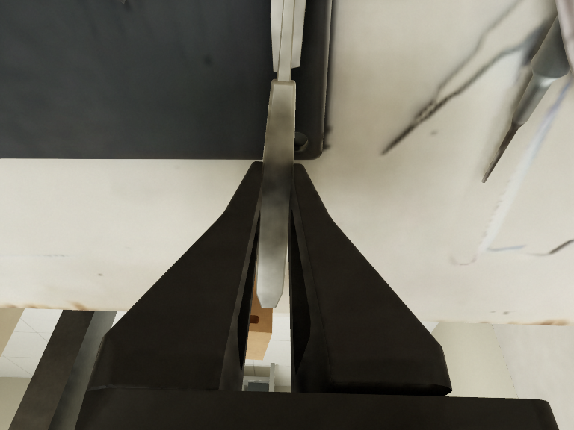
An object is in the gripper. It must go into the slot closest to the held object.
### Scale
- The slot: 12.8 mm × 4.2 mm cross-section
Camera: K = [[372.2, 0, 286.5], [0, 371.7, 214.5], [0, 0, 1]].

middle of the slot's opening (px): x=245, y=318
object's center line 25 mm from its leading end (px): x=271, y=267
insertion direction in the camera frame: [-0.18, 0.65, 0.74]
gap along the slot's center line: 1.6 cm
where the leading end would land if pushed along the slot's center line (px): x=263, y=321
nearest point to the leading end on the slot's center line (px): x=248, y=303
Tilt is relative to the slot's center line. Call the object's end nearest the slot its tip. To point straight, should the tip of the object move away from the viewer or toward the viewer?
away
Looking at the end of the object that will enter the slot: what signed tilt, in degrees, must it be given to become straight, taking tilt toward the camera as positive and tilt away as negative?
-10°
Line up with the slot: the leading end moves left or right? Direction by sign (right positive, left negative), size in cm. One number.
-0.9
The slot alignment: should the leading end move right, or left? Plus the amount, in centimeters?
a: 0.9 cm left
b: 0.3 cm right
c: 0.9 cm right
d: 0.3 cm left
a
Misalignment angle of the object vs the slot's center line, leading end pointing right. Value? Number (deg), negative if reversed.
8
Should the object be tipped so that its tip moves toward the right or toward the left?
Its tip should move toward the left.
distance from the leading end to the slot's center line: 0.9 cm
